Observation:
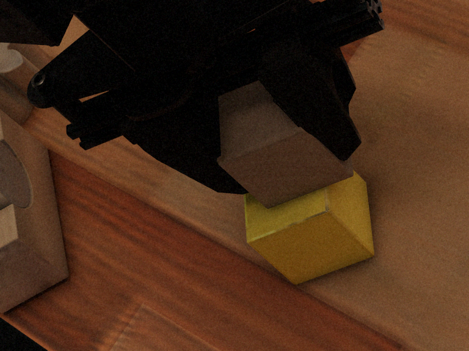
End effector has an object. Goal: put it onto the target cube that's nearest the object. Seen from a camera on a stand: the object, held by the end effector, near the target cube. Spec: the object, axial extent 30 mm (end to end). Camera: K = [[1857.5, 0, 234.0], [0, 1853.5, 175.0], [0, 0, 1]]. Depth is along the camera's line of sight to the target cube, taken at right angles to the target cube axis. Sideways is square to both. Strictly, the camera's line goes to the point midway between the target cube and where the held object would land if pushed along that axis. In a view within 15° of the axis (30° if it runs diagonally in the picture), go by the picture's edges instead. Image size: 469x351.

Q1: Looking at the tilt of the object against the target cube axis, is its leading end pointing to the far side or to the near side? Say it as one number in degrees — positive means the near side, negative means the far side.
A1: -1
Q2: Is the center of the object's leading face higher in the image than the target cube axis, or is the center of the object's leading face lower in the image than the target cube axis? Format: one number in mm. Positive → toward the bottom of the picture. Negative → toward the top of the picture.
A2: -12.3
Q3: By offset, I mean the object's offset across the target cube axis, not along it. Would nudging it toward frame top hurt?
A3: Yes
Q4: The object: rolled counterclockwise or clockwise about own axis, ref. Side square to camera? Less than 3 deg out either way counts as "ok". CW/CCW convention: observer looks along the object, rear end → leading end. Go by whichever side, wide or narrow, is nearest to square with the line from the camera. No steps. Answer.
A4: Clockwise
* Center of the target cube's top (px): x=283, y=189
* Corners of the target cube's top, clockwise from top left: x=239, y=167, x=321, y=134, x=329, y=211, x=245, y=243
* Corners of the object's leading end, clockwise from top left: x=261, y=134, x=345, y=100, x=354, y=177, x=268, y=210
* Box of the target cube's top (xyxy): [239, 134, 329, 243]
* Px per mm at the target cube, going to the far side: 2.4
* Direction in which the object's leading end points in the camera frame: [0.52, 0.47, 0.71]
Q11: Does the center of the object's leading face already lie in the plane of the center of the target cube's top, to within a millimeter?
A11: Yes
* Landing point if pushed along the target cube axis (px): x=307, y=155
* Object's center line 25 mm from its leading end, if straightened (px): x=265, y=113
